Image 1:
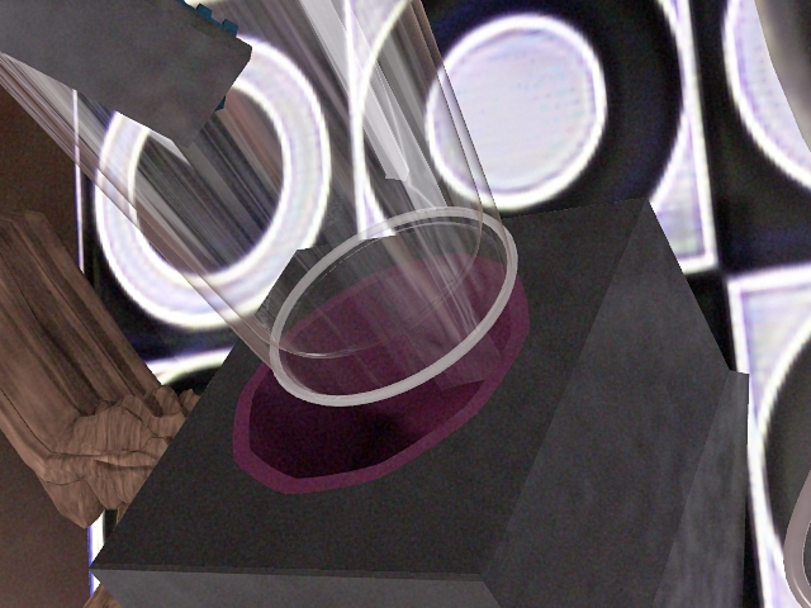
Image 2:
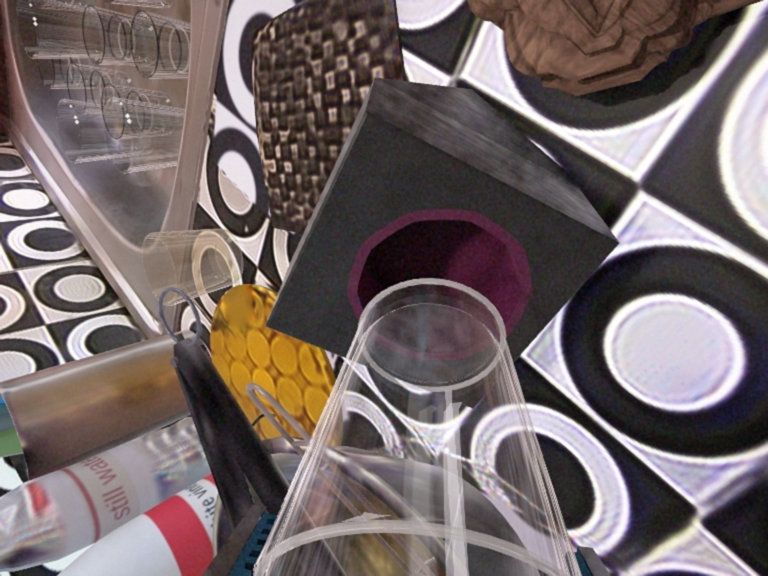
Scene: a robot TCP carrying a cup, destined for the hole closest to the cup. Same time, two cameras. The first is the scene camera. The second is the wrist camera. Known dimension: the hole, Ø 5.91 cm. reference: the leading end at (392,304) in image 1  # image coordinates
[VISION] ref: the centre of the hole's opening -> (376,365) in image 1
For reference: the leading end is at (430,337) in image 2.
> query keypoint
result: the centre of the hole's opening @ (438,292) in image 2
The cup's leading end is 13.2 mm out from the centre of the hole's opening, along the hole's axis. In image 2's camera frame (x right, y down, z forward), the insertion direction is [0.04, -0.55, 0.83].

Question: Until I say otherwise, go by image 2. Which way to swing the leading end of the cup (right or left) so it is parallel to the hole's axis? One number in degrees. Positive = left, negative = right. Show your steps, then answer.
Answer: Leading end at (430,337)
50 mm back along its center line: (424,459)
If it were straight, that would be at (437,456)
The difference has a component of 13.6 px left
At about 3.71 px/mm, that's 13.6 / 3.71 = 3.7 mm
Its tail end leans asin(3.7 / 50) = 4° that way, so its leading end points right
=> 4
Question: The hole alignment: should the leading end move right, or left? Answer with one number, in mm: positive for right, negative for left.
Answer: 4.1
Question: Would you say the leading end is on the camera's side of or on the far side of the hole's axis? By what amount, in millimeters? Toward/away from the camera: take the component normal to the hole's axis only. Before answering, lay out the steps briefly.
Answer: Image 2: leading end at (430,337), hole at (438,292)
Image 1: leading end at (392,304), hole at (376,365)
Let g be the gap along the axis, d the offset away from image 2's camera, and s the offset to the right in image 2
s ≈ -4.1 mm
In image 2 it looks 15.7 mm out along the axis: 0.56 g + 0.83 d + 0.02 s = 15.7
In image 1 it looks 7.8 mm out along the axis: 0.84 g - 0.12 d + 0.52 s = 7.8
Solving: g = 13.3 mm, d = 10.1 mm
=> Far side, 10.1 mm
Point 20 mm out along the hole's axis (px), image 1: (327,291)
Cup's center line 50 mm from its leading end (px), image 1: (264,98)
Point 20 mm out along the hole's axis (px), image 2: (441,326)
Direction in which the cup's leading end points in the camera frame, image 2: [0.11, -0.58, 0.81]
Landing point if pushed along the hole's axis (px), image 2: (429,315)
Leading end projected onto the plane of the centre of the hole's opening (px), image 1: (423,354)
